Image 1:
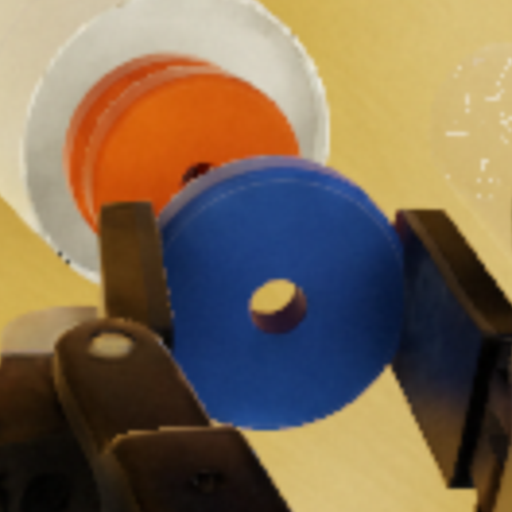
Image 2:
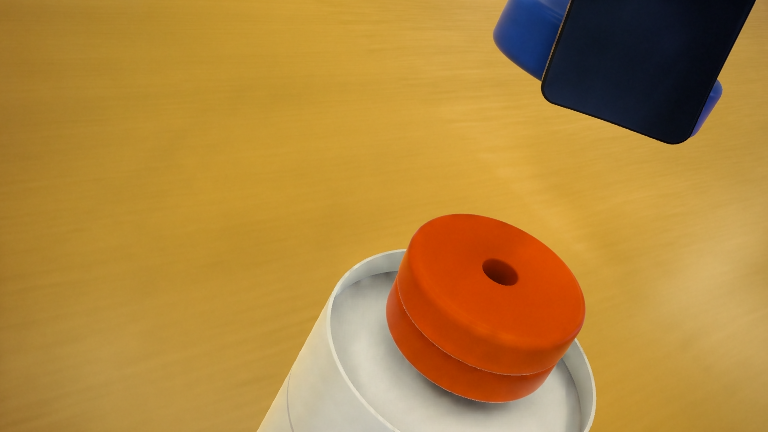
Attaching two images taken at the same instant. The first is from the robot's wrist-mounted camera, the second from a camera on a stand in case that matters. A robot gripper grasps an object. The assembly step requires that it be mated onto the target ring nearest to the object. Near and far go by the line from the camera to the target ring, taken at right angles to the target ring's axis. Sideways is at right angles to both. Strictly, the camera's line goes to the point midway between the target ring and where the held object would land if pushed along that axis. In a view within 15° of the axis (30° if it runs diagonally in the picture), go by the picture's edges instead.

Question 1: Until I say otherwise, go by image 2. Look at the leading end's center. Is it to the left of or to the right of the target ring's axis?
Left
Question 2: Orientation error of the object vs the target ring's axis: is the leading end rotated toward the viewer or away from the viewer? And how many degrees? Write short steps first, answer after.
If it were straight, the object would be seen about 70° from end-on
It's seen about 81° from end-on
Its back end leans 81 - 70 = 11° away from the viewer, so its leading end points toward the viewer
Final answer: 11 degrees toward
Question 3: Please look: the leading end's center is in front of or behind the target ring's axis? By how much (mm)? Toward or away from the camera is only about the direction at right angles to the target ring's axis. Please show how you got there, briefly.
Image 2: leading end at [589, 86], target ring at [500, 271]
Image 1: leading end at [266, 283], target ring at [202, 184]
Let g be the gap along the axis, d the offset away from image 2's camera, and s the offset to the right in image 2
s ≈ -1.8 mm
In image 2 it looks 34.5 mm out along the axis: 0.81 g + 0.58 d = 34.5
In image 1 it looks 16.0 mm out along the axis: 0.43 g - 0.72 d - 0.54 s = 16.0
Solving: g = 40.3 mm, d = 3.2 mm
Final answer: 3.2 mm behind
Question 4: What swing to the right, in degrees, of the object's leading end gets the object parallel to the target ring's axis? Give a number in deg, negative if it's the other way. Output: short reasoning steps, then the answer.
Leading end at [589, 86]
10 mm back along its center line: [620, 31]
If it were straight, that would be at [617, 33]
The difference has a component of 1.2 px to the right
At about 6.27 px/mm, that's 1.2 / 6.27 = 0.2 mm
Its back end leans asin(0.2 / 10) = 1° that way, so its leading end points to the left
Final answer: 1
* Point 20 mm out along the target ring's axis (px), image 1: [241, 224]
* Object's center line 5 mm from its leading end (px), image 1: [272, 295]
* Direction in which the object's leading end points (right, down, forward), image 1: [0.01, -0.31, 0.95]
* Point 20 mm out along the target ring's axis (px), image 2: [543, 192]
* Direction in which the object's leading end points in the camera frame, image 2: [-0.38, 0.82, 0.42]
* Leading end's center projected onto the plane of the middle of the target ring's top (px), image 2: [497, 259]
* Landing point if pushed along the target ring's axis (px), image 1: [183, 192]
